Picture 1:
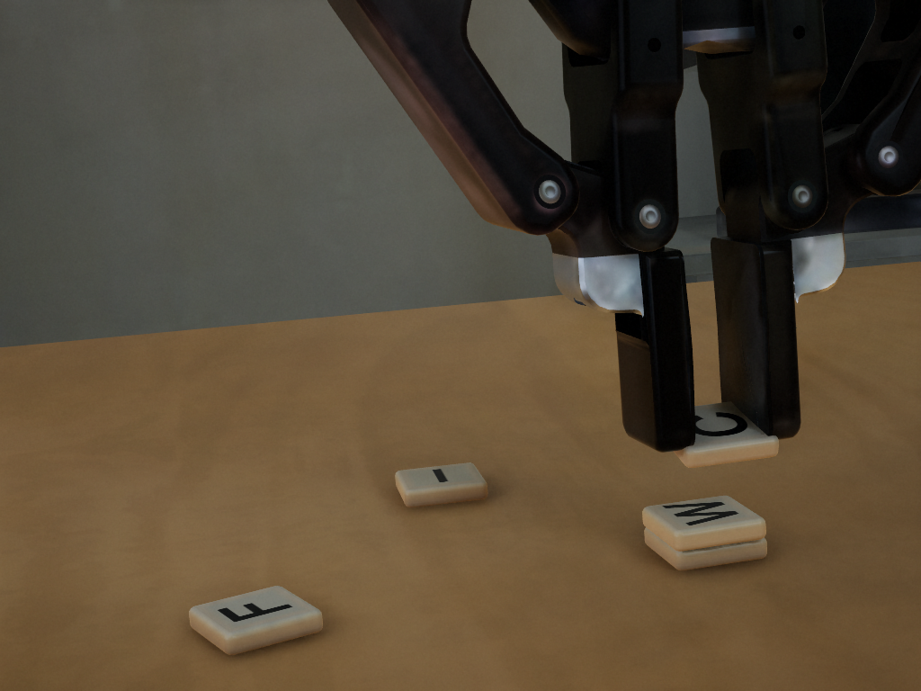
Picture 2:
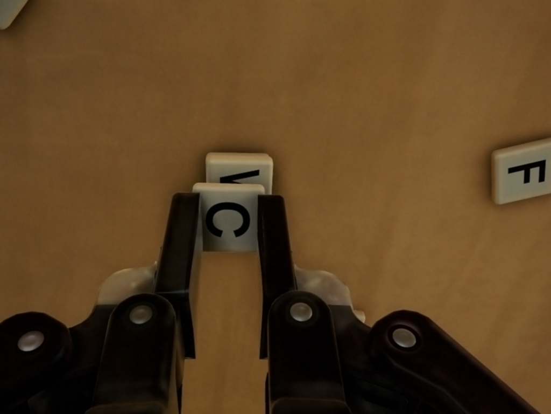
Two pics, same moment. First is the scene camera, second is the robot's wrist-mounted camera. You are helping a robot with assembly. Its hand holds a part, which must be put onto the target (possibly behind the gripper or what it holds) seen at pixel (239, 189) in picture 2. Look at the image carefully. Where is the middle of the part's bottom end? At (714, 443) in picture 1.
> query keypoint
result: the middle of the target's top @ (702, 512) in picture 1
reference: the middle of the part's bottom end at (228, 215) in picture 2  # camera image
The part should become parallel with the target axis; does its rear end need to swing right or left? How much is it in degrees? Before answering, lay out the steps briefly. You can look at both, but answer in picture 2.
Leading end at (228, 215)
10 mm back along its center line: (227, 230)
If it were straight, that would be at (227, 237)
The difference has a component of 0.1 px right
At about 3.96 px/mm, that's 0.1 / 3.96 = 0.0 mm
Its rear end leans asin(0.0 / 10) = 0° that way
So: 0°
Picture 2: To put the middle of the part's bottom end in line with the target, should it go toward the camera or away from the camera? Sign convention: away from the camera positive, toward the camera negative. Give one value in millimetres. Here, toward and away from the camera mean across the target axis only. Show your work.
Picture 2: leading end at (228, 215), target at (239, 189)
Picture 1: leading end at (714, 443), target at (702, 512)
Let g be the gap along the axis, d the offset away from picture 2's camera, and s the offset to the right in picture 2
s ≈ -3.1 mm
In picture 2 it looks 6.9 mm out along the axis: 0.53 g + 0.85 d + 0.02 s = 6.9
In picture 1 it looks 13.1 mm out along the axis: 0.96 g + 0.28 d - 0.11 s = 13.1
Solving: g = 13.3 mm, d = -0.1 mm
So: 0.1
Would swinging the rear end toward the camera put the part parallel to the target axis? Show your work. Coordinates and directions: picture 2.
If it were straight, the part would be seen about 35° from end-on
It's seen about 23° from end-on
Its rear end leans 35 - 23 = 12° toward the camera, so its leading end points away from the camera
So: No
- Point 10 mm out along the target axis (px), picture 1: (700, 462)
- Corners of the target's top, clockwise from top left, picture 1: (639, 505), (728, 493), (768, 518), (674, 532)
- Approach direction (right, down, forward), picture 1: [0.07, 0.98, 0.19]
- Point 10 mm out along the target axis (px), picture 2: (239, 208)
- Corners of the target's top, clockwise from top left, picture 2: (206, 160), (273, 161), (270, 216), (208, 215)
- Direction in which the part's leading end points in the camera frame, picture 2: [-0.07, -0.37, 0.93]
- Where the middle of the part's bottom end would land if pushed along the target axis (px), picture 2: (229, 189)
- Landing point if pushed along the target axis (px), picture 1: (717, 510)
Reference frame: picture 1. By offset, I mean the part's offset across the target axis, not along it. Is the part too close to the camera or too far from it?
Too far
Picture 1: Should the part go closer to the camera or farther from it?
Closer
